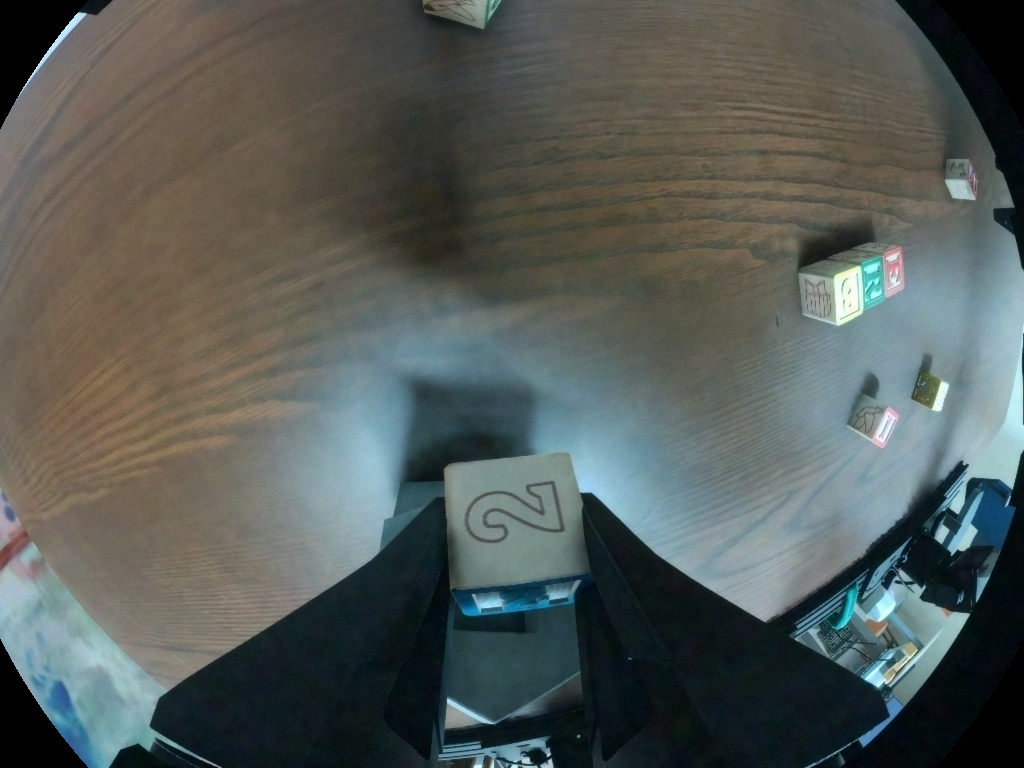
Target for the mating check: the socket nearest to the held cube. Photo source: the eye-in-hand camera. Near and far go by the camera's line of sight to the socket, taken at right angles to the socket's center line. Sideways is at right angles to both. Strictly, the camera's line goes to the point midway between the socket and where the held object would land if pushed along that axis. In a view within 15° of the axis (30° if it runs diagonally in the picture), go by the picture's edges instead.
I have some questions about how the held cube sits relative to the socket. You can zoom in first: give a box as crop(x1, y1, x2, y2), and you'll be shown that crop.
crop(400, 460, 600, 660)
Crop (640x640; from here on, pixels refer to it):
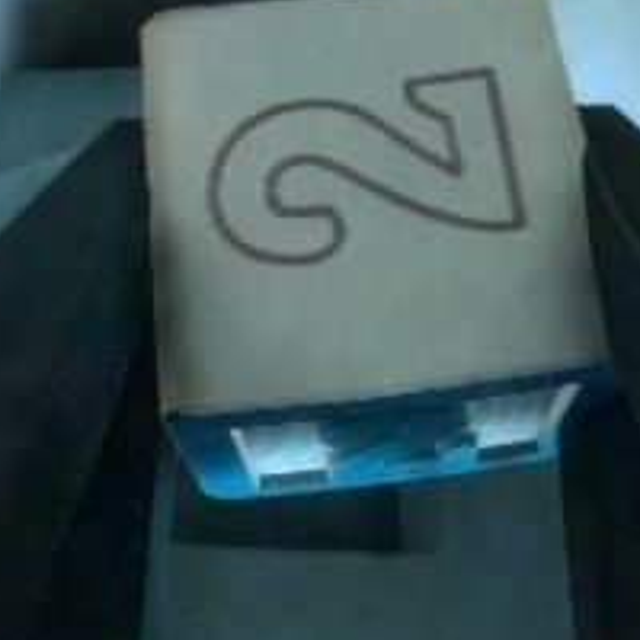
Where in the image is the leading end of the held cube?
(368, 318)
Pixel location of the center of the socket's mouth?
(300, 418)
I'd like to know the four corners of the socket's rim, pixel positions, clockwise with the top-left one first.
(165, 282), (429, 303), (444, 552), (152, 541)
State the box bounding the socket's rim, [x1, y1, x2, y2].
[152, 282, 444, 552]
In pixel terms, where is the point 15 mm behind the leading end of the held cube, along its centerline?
(370, 257)
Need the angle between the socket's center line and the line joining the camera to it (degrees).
21
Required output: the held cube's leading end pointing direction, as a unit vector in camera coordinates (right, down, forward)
[0.00, 0.69, 0.72]
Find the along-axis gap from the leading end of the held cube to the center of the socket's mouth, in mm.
36.4
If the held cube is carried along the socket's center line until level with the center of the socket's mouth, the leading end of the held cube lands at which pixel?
(293, 438)
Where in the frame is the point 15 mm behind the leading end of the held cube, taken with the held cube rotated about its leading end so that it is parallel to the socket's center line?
(413, 244)
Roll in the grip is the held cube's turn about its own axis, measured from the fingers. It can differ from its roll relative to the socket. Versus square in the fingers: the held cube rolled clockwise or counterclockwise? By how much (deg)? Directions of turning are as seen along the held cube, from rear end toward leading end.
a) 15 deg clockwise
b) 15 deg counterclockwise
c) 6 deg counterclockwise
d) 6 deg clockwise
c
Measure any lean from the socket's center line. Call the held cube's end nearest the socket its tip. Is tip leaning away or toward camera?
away
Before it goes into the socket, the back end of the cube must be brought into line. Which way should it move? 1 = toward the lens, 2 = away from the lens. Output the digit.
2
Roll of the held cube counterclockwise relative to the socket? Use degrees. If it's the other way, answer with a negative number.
6
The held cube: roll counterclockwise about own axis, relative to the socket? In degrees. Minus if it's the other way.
6
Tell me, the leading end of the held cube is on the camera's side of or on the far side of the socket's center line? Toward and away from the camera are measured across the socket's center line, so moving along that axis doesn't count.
Camera's side
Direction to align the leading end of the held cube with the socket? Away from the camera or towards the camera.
Away
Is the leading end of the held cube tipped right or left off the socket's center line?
Right
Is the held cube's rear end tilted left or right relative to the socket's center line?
Left
